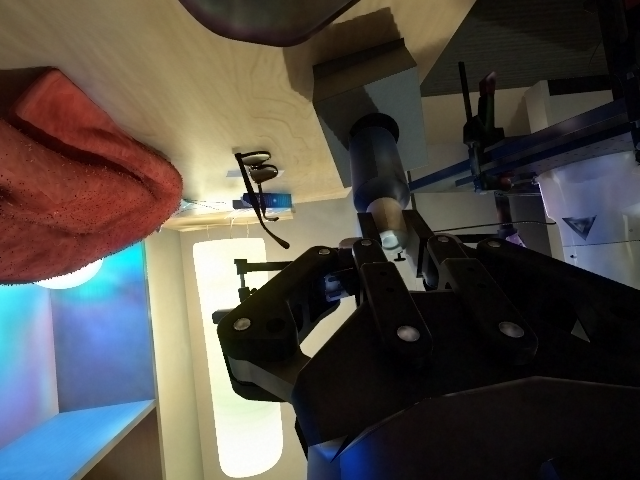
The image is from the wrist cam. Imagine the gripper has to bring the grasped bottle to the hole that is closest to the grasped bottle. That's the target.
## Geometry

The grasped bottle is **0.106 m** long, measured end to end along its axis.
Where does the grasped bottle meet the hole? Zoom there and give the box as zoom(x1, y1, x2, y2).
zoom(250, 60, 480, 290)
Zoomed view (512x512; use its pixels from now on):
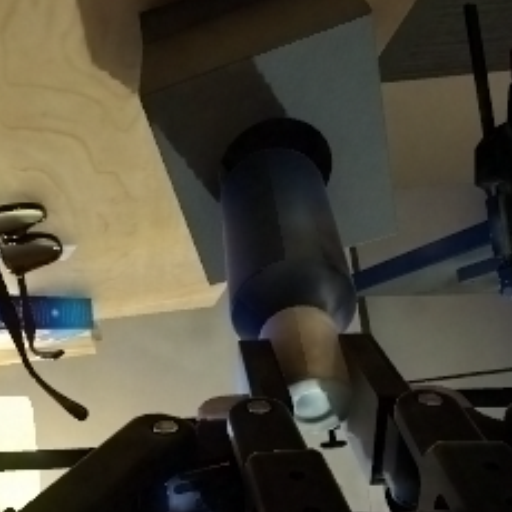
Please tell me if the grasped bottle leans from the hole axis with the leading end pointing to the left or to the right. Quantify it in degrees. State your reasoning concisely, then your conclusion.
Leading end at [271, 193]
50 mm back along its center line: [289, 275]
If it were straight, that would be at [287, 278]
The difference has a component of 2.6 px to the right
At about 3.43 px/mm, that's 2.6 / 3.43 = 0.8 mm
Its tail end leans asin(0.8 / 50) = 1° that way, so its leading end points to the left
Answer: 1° left
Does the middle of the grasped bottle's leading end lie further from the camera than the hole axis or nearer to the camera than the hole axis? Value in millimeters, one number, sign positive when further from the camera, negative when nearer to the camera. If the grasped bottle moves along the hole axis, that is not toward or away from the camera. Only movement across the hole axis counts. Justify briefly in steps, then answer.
Leading end at [271, 193], hole at [275, 172]
Gap along the axis ≈ 3.0 mm
Pushed straight in, it lands at [270, 189]
Its miss has a component of 15.2 px further from the camera
Scale that way ≈ 2.58 px/mm
Offset = 15.2 / 2.58 = 5.9 mm
Answer: +5.9
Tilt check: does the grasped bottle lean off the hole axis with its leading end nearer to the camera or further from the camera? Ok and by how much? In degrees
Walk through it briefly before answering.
If it were straight, the grasped bottle would be seen about 30° from end-on
It's seen about 29° from end-on
Its tail end leans 30 - 29 = 1° nearer to the camera, so its leading end points further from the camera
Answer: 1° further
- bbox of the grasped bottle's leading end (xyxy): [221, 146, 321, 236]
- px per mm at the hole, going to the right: 3.0
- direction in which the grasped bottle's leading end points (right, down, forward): [0.01, -0.71, 0.70]
